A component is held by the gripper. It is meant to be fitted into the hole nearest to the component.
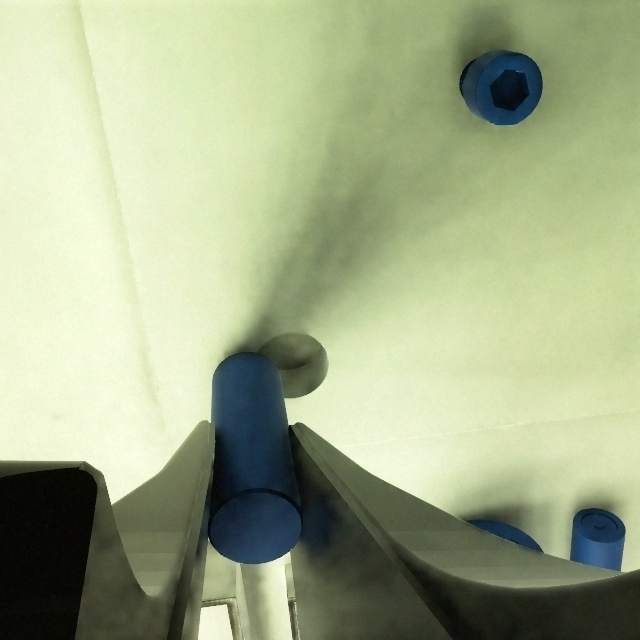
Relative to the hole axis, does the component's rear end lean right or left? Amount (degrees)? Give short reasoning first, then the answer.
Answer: Leading end at [246, 381]
30 mm back along its center line: [251, 459]
If it were straight, that would be at [248, 462]
The difference has a component of 3.4 px right
At about 5.36 px/mm, that's 3.4 / 5.36 = 0.6 mm
Its rear end leans asin(0.6 / 30) = 1° that way, so its leading end points left
=> Right, 1°
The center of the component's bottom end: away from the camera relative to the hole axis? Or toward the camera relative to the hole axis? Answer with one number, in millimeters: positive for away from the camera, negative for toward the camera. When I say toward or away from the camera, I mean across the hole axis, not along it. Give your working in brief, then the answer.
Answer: Leading end at [246, 381], hole at [291, 366]
Gap along the axis ≈ 1.7 mm
Pushed straight in, it lands at [246, 377]
Its miss has a component of 7.5 px away from the camera
Scale that way ≈ 3.78 px/mm
Offset = 7.5 / 3.78 = 2.0 mm
=> 2.0
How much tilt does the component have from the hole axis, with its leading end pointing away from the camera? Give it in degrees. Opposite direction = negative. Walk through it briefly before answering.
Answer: If it were straight, the component would be seen about 30° from end-on
It's seen about 29° from end-on
Its rear end leans 30 - 29 = 1° toward the camera, so its leading end points away from the camera
=> 1
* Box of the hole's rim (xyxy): [253, 332, 328, 398]
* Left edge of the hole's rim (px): [253, 369]
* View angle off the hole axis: 29°
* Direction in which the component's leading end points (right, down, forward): [-0.13, -0.40, 0.91]
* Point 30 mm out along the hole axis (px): [302, 442]
